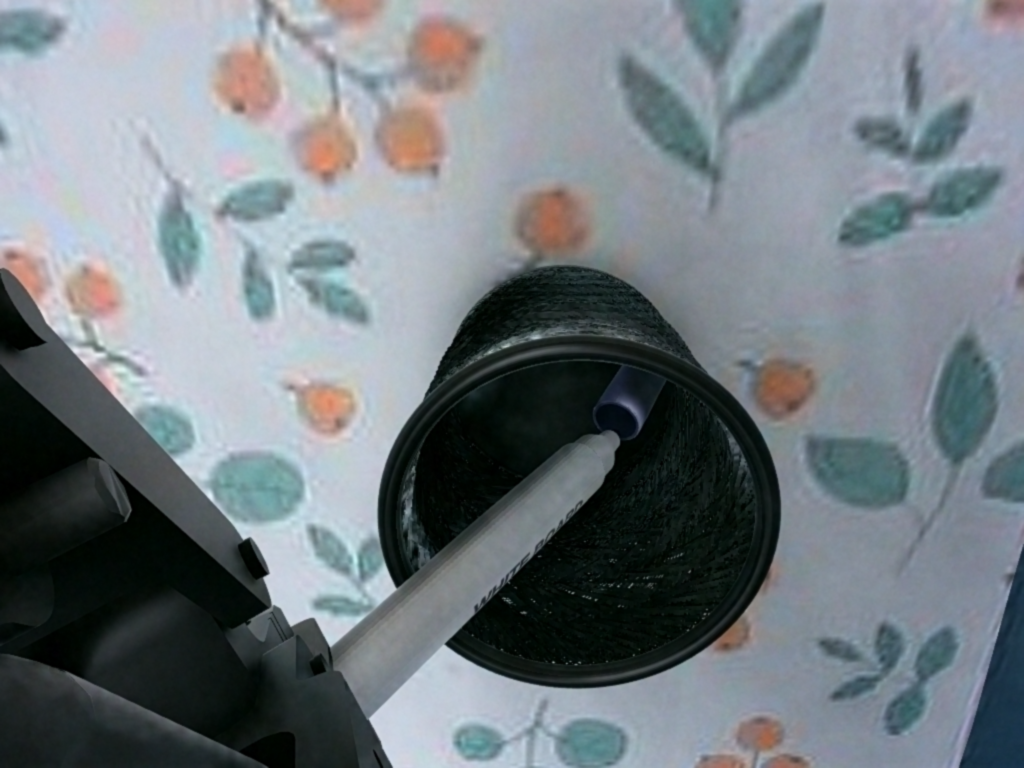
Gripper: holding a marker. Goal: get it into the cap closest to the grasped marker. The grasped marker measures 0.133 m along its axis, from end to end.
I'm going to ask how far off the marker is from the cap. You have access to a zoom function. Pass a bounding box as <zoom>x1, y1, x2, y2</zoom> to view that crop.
<zoom>540, 370, 700, 530</zoom>
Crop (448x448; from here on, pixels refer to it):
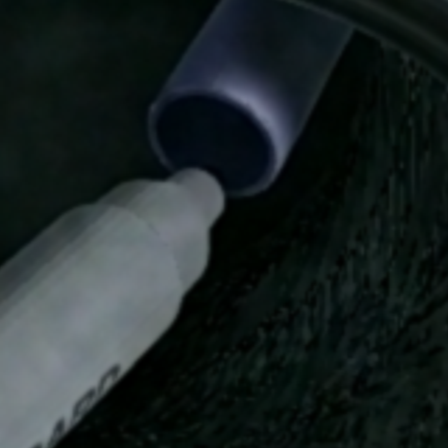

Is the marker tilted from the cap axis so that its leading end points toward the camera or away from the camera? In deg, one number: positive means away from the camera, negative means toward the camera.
13

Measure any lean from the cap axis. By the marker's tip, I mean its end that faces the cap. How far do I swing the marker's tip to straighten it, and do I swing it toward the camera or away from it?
13°, toward the camera

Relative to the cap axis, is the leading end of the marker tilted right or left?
right

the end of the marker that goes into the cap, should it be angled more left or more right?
left

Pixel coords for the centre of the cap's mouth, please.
[212, 143]

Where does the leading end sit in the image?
[219, 174]

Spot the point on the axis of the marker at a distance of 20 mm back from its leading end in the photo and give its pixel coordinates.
[139, 248]

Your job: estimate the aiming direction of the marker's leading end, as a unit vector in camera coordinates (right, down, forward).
[0.53, -0.33, 0.78]

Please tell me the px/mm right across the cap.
9.0

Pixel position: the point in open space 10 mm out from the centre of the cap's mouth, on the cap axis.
[178, 199]

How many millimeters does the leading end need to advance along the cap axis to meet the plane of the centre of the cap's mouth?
3.0 mm

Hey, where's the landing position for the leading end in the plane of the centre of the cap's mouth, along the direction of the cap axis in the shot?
[229, 157]

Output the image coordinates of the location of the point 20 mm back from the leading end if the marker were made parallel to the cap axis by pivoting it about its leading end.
[150, 293]

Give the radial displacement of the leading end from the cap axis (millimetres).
2.5
